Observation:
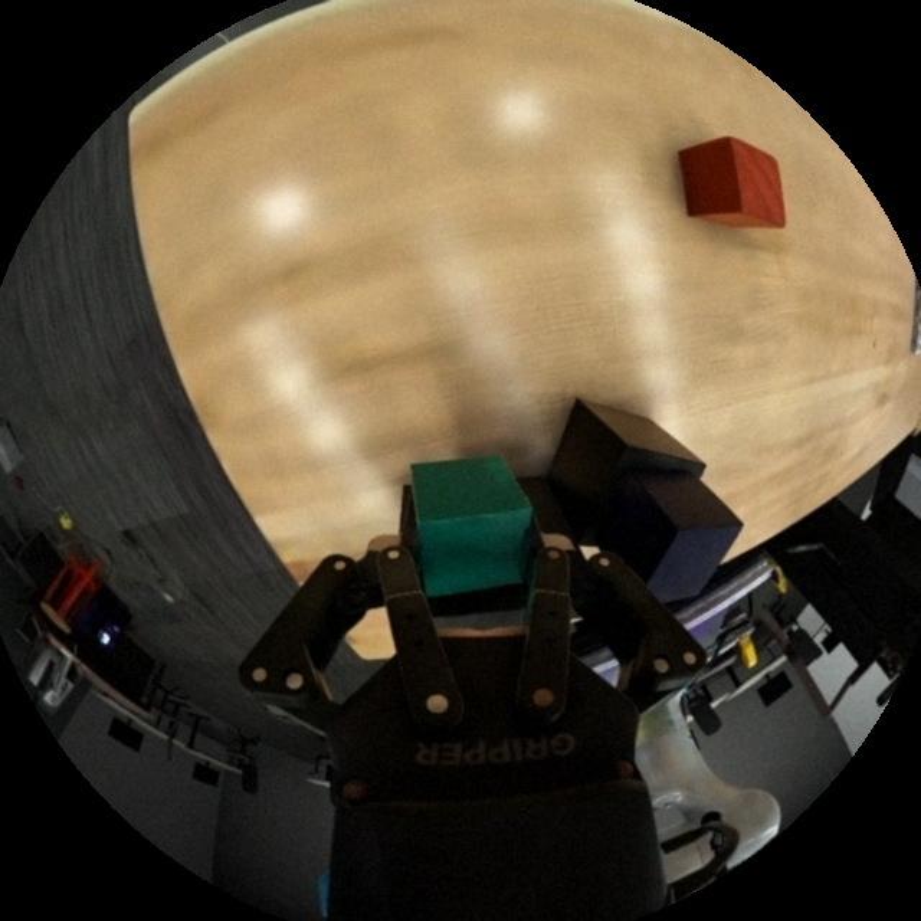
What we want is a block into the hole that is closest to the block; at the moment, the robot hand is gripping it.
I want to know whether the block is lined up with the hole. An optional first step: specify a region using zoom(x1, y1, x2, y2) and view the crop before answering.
zoom(260, 390, 600, 730)
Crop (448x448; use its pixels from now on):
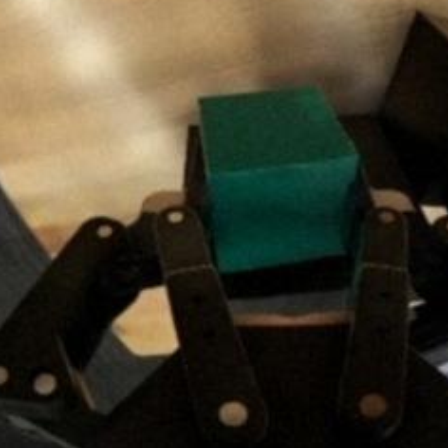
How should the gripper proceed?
Turn the block 5.6° clockwise, as seen from its rear end. Move the block 20 mm right and 3 mm away from the camera. Then guide it straight in.
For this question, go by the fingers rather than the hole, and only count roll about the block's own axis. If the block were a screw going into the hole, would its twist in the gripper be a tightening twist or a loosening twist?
It would be a loosening twist of 9.0 degrees.
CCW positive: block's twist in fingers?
+9.0°
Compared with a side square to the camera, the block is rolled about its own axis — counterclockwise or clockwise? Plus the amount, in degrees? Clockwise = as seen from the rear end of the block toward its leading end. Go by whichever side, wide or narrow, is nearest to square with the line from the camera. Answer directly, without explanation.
11.7° counterclockwise
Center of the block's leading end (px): (271,223)
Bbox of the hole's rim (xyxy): [257, 178, 397, 274]
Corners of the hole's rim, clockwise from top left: (257,188), (365,178), (397,258), (267,274)
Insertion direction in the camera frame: [0.02, 0.87, 0.50]
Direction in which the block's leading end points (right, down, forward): [0.01, 0.87, 0.49]
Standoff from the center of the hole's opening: 2 mm
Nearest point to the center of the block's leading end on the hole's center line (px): (322,218)
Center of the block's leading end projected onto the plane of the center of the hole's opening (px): (271,226)
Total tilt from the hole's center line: 0.6°
